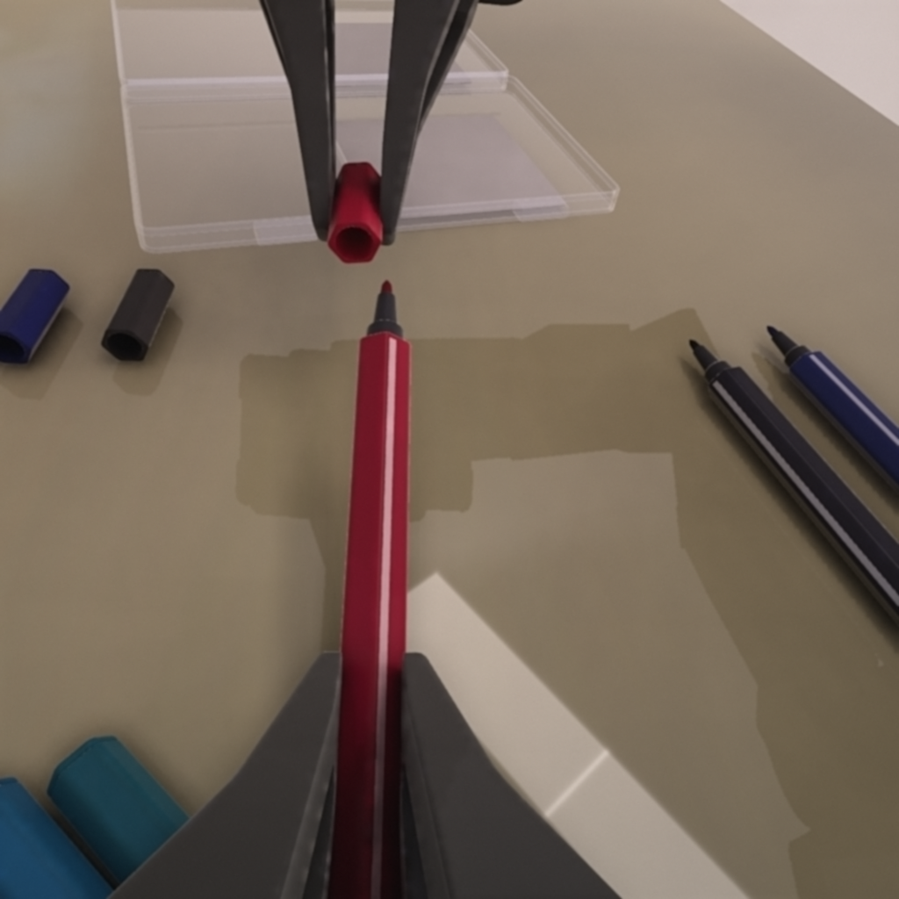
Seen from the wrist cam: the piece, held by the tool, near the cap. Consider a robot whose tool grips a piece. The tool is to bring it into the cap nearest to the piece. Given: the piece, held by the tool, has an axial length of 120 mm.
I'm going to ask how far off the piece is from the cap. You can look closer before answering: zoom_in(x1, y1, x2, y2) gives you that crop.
zoom_in(290, 180, 500, 390)
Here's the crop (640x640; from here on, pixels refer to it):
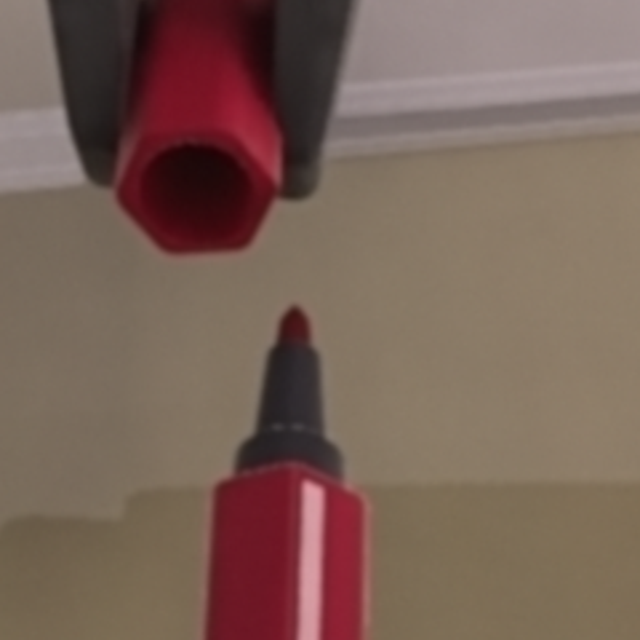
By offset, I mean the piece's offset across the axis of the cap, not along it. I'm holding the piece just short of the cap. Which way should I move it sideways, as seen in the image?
Left.
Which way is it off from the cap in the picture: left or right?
Right
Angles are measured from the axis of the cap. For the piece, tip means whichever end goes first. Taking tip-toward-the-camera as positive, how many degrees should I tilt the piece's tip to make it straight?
-11 degrees
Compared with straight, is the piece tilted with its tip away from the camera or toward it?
It's tilted with its tip toward the camera.
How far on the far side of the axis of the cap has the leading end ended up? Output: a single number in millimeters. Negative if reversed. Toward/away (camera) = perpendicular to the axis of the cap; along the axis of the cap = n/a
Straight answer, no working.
0
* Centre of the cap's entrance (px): [196, 195]
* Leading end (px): [295, 305]
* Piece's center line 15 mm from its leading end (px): [289, 482]
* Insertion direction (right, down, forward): [-0.04, -0.76, 0.64]
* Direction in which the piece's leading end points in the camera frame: [-0.02, -0.87, 0.49]
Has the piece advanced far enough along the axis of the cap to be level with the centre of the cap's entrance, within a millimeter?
No
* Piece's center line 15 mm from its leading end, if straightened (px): [291, 450]
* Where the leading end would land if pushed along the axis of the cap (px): [298, 205]
